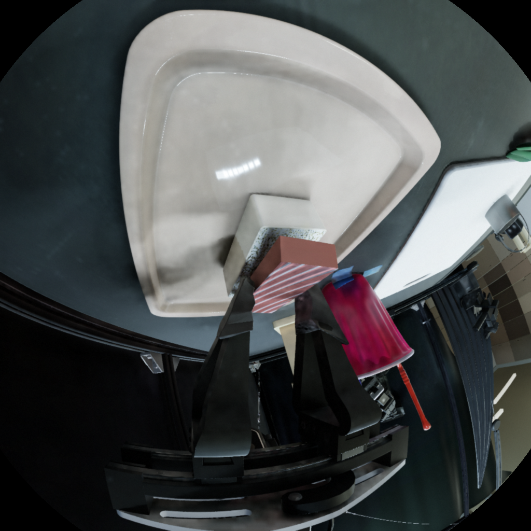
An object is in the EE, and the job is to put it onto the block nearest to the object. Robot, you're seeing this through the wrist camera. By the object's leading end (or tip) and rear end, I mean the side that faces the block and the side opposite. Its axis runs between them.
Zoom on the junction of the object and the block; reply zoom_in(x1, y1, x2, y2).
zoom_in(150, 140, 360, 350)
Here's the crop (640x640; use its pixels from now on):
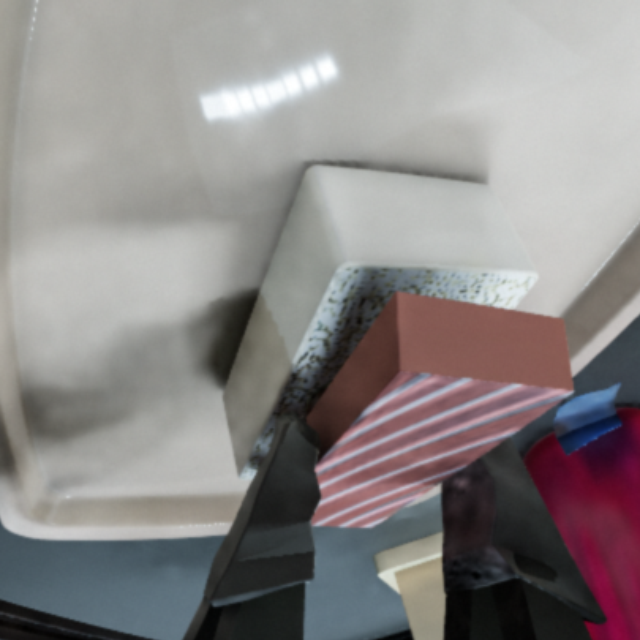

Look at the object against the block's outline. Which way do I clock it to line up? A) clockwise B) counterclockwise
A

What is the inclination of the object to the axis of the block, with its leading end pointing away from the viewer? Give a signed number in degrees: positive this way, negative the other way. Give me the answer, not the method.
-2

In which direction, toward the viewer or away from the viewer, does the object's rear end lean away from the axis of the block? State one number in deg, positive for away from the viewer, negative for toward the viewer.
+2

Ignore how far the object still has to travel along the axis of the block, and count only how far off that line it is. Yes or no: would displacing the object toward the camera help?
No

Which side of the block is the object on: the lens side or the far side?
the lens side
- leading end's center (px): (378, 417)
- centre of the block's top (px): (367, 398)
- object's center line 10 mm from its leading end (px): (381, 472)
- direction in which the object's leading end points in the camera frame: [-0.03, -0.91, 0.42]
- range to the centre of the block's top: 12.7 cm
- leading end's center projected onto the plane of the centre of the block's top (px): (366, 378)
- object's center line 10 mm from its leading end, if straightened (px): (395, 469)
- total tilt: 14°
